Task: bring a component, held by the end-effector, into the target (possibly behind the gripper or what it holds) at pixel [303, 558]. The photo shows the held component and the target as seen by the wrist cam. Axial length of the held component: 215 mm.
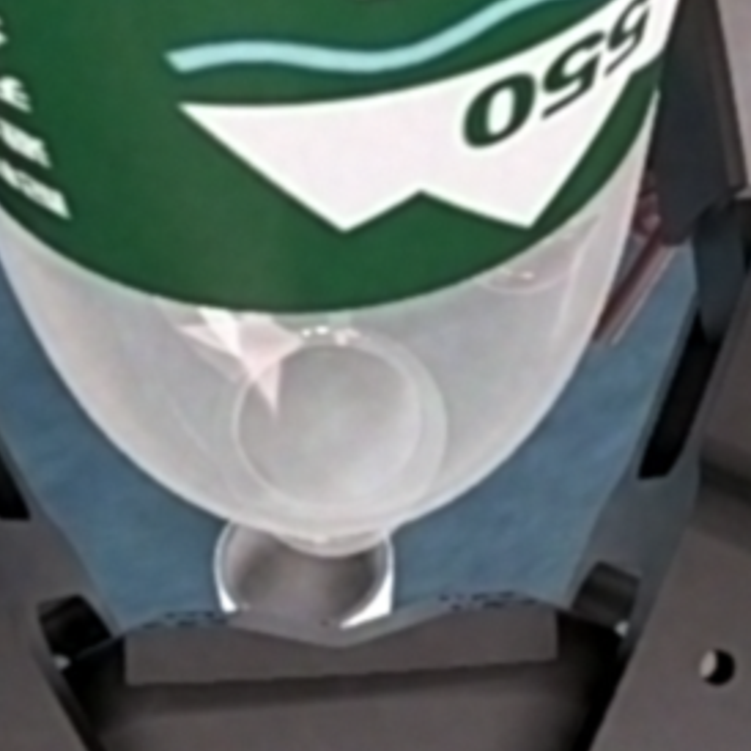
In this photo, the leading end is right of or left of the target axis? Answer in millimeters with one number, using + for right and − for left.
5.8

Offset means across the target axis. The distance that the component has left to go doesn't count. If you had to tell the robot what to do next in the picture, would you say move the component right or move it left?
I'd say move it left.

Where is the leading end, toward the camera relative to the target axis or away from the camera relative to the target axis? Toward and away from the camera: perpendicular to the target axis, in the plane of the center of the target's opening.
Toward

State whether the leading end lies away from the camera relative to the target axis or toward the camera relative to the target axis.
Toward

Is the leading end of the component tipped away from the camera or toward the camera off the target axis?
Away

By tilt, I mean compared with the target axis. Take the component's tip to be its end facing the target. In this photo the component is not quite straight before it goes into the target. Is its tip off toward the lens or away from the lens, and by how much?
Away from the lens, 12°
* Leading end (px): [332, 476]
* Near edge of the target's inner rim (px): [307, 626]
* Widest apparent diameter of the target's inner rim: 154 px
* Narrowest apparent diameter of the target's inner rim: 128 px
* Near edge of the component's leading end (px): [338, 555]
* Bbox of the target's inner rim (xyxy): [226, 495, 380, 625]
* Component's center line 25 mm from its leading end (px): [327, 403]
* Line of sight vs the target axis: 32 deg
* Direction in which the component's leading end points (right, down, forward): [0.14, 0.48, 0.87]
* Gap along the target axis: 35.5 mm
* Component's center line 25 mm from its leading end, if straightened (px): [326, 370]
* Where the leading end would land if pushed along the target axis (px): [338, 594]
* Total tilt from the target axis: 12 deg
